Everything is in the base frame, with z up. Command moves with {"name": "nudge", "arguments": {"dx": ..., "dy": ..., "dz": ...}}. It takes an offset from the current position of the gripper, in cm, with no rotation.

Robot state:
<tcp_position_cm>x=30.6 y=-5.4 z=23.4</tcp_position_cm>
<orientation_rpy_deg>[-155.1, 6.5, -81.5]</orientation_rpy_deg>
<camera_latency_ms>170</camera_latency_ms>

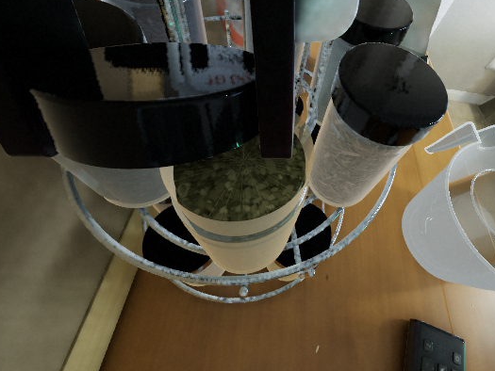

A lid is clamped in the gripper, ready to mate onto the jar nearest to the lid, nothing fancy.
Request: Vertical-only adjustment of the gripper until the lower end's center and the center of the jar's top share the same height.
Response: {"name": "nudge", "arguments": {"dx": 0.0, "dy": 0.0, "dz": -1.5}}

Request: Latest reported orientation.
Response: [-155.1, 6.5, -81.5]

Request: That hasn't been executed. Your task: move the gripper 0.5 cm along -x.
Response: {"name": "nudge", "arguments": {"dx": -0.5, "dy": 0.0, "dz": 0.0}}
